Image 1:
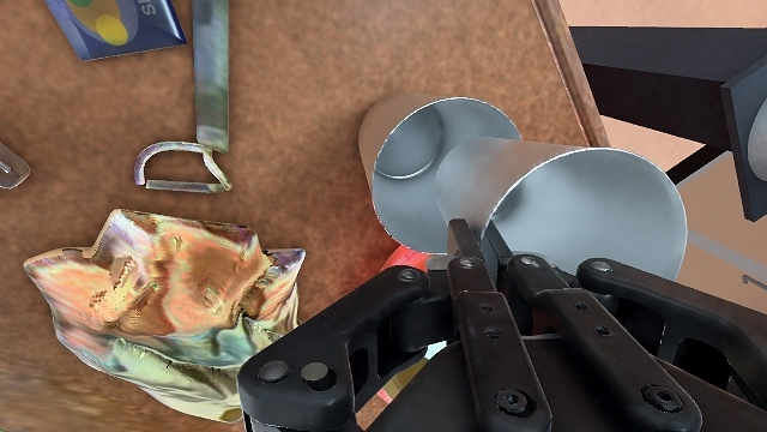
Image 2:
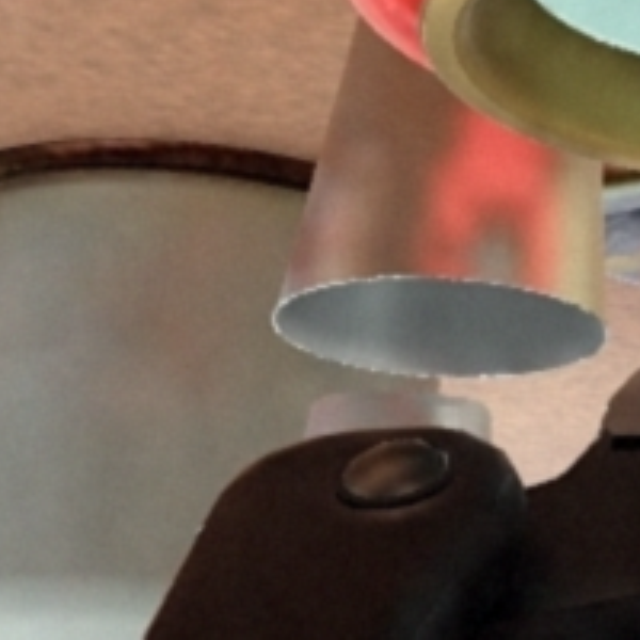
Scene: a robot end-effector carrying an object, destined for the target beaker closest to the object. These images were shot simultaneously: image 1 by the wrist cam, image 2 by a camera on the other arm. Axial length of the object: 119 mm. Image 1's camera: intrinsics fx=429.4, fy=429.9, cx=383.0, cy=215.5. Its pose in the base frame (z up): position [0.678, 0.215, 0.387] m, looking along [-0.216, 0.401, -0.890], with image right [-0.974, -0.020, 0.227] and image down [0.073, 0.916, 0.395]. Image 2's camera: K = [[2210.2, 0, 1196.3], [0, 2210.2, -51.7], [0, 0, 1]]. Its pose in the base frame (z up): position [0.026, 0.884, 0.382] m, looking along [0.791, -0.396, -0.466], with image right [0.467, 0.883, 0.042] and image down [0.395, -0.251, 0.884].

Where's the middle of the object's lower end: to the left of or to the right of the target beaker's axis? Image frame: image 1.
right

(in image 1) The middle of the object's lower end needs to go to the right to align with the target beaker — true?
no

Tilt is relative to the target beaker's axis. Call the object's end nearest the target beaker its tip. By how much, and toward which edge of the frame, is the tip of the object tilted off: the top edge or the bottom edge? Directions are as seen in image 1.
6.5° toward the bottom edge

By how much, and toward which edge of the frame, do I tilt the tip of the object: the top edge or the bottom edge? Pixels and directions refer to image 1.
6.5° toward the top edge

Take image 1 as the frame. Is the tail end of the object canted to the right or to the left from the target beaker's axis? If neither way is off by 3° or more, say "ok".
left

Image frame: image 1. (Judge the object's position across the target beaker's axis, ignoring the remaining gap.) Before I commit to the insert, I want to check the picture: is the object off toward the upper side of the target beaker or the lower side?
It's off toward the upper side in the picture.
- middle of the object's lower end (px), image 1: [478, 183]
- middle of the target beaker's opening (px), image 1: [451, 181]
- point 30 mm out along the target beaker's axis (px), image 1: [469, 197]
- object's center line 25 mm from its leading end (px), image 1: [492, 193]
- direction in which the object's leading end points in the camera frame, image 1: [-0.11, -0.30, 0.95]
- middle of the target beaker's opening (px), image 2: [443, 330]
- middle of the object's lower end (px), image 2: [403, 400]
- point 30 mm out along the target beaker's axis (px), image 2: [433, 414]
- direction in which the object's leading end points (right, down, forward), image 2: [0.00, -0.95, 0.32]
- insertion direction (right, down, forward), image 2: [-0.04, -0.88, 0.47]
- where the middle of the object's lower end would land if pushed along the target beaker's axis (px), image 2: [412, 328]
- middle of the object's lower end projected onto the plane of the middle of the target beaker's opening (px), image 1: [462, 171]

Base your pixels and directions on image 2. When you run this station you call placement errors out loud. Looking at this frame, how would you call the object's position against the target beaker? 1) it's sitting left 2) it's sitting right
1

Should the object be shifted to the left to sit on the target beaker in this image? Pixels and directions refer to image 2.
No
